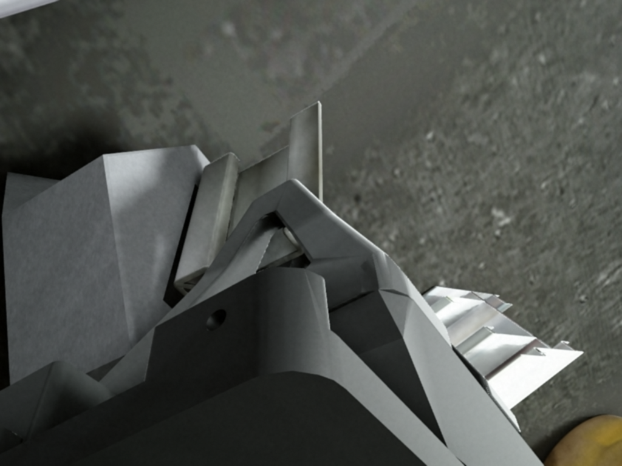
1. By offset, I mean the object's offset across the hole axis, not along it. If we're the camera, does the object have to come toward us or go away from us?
toward us

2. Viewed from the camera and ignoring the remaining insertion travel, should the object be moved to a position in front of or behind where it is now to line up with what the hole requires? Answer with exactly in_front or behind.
in_front

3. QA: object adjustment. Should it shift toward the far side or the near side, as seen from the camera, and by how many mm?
Near side, 4.2 mm

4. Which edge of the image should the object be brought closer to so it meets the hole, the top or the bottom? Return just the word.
bottom

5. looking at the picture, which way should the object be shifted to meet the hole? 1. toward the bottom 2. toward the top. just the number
1

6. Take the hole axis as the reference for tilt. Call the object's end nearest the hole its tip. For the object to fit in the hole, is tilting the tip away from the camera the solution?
No

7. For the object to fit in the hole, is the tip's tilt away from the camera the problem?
Yes

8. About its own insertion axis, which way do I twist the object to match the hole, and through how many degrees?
Clockwise, through 2 degrees.

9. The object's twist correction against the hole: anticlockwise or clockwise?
The twist correction is clockwise.

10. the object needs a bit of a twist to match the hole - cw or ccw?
cw
